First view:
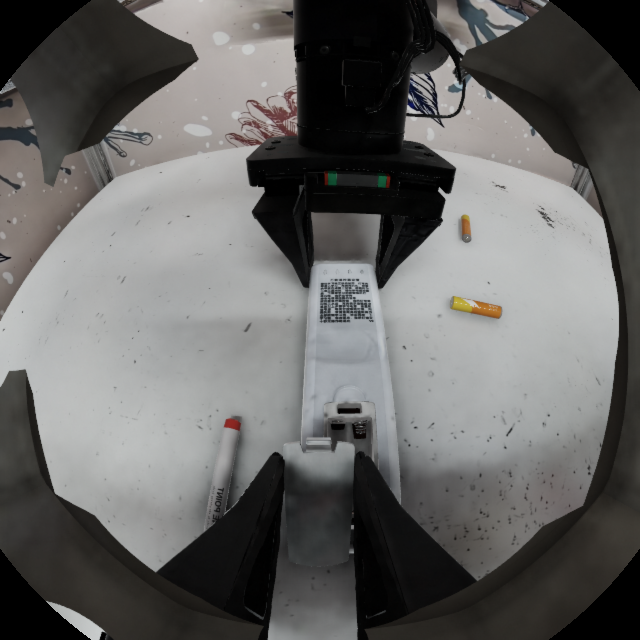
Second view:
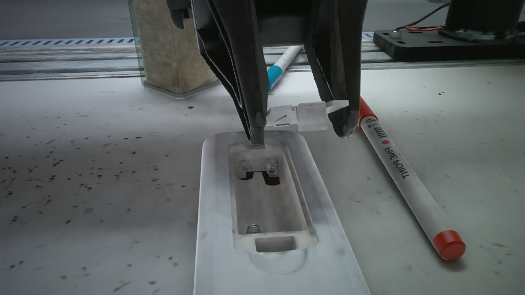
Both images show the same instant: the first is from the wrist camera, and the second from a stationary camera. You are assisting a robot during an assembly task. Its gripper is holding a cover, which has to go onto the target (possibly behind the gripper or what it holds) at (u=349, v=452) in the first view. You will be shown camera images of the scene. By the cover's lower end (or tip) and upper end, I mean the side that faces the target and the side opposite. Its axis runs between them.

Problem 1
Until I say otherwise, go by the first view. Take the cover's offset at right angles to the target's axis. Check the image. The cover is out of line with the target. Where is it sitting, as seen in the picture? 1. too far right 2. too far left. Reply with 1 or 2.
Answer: 2
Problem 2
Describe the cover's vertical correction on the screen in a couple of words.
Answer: Move it down
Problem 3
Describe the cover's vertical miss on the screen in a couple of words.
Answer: Too far up
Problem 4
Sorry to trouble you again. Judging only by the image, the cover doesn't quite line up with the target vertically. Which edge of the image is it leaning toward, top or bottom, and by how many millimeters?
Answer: Top, 1.9 mm
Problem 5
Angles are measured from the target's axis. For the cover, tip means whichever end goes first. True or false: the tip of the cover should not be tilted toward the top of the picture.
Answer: True
